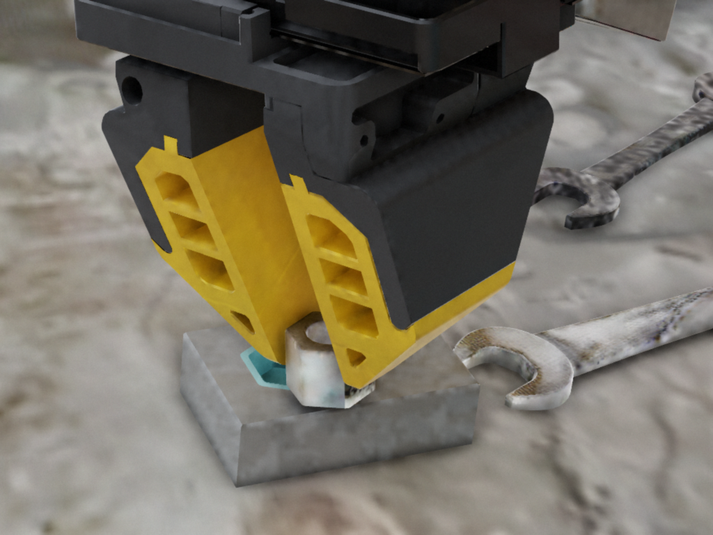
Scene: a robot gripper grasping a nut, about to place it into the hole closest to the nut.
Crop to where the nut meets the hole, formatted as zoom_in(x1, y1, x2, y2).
zoom_in(120, 215, 440, 535)
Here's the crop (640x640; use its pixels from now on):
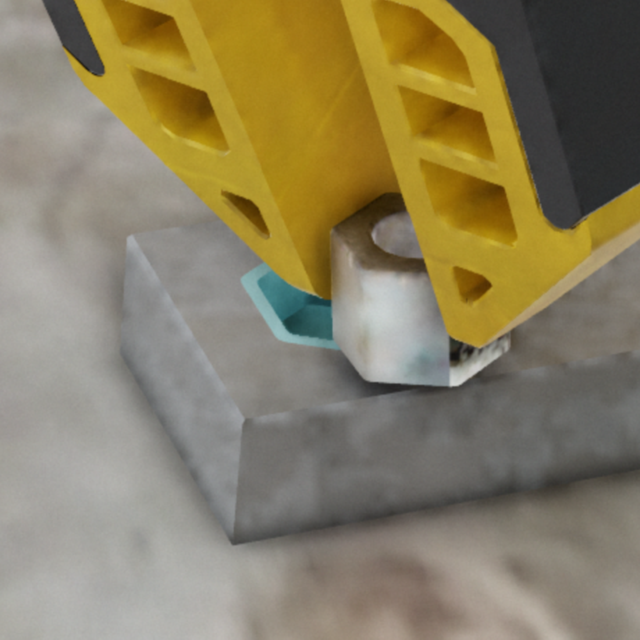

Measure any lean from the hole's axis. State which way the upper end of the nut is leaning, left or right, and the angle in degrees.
Left, 6 degrees

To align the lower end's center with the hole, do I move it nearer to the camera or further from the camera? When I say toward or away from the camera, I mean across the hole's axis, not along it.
Further

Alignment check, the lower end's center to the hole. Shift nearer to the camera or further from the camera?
Further

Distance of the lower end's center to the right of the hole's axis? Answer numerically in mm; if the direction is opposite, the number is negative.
8.6

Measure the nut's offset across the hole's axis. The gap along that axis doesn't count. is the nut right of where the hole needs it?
yes

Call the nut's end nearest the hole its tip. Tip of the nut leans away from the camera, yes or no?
No

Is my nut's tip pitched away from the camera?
No.

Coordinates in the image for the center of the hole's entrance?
(348, 294)

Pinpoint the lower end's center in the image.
(421, 342)

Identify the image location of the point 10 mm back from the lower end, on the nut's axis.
(420, 263)

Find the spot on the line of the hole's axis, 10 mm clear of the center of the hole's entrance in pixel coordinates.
(355, 220)

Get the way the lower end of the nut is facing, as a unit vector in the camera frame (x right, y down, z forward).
[0.00, 0.87, 0.49]

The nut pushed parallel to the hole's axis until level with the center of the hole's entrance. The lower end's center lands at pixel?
(419, 363)
